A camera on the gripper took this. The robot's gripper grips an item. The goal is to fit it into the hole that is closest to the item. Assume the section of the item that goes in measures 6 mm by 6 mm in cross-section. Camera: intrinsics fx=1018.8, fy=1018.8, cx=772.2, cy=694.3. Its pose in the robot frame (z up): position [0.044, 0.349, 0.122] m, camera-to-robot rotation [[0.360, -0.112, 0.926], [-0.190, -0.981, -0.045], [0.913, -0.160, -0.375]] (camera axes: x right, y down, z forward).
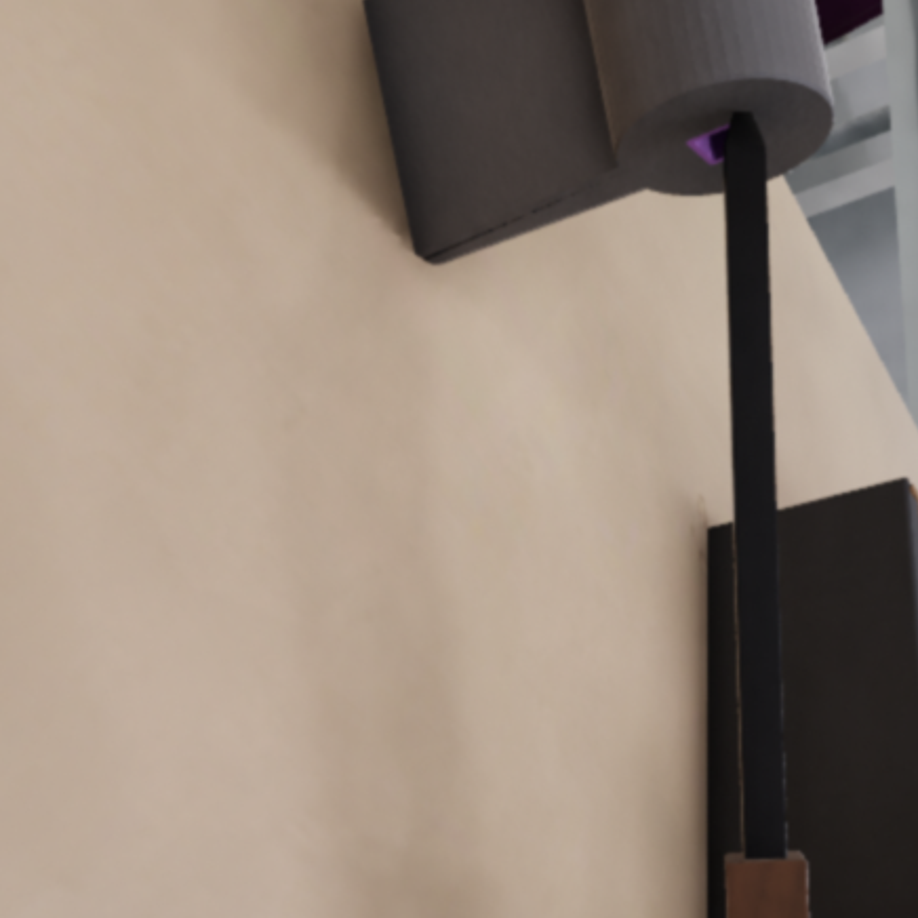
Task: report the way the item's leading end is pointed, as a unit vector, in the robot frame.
[0.13, 0.98, 0.12]

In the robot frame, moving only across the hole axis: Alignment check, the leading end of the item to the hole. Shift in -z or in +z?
-z

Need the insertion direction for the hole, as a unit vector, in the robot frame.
[0.00, 1.00, 0.00]

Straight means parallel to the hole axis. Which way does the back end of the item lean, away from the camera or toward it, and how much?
Toward the camera, 5 degrees.

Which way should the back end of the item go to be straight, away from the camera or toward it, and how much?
Away from the camera, 5 degrees.

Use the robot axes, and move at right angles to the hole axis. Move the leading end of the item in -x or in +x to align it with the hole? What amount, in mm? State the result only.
+x, 6 mm

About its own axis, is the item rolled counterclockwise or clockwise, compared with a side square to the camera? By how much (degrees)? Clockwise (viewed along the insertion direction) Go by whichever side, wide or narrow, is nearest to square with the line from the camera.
clockwise, 3°

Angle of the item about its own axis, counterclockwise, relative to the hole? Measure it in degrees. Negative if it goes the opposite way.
-25

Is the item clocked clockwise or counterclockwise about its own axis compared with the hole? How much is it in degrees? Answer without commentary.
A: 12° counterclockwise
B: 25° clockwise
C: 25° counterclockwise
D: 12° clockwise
B

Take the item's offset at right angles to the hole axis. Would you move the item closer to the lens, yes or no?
No

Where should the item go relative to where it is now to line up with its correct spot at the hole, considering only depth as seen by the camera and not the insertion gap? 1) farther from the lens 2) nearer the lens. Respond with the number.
1

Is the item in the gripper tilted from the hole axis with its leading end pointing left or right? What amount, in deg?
right, 9°

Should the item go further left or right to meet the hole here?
left

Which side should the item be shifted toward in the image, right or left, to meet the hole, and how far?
Left, 3 mm

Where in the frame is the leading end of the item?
[742, 115]

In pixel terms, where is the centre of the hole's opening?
[725, 143]

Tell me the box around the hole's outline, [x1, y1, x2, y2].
[692, 123, 757, 161]

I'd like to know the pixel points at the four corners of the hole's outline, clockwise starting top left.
[692, 142], [738, 123], [757, 143], [713, 161]

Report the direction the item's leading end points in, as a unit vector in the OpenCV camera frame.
[-0.03, -1.00, 0.03]

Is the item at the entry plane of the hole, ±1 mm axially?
yes

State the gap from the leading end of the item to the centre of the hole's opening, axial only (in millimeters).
1 mm

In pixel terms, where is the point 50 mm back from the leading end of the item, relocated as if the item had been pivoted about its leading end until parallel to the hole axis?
[808, 460]
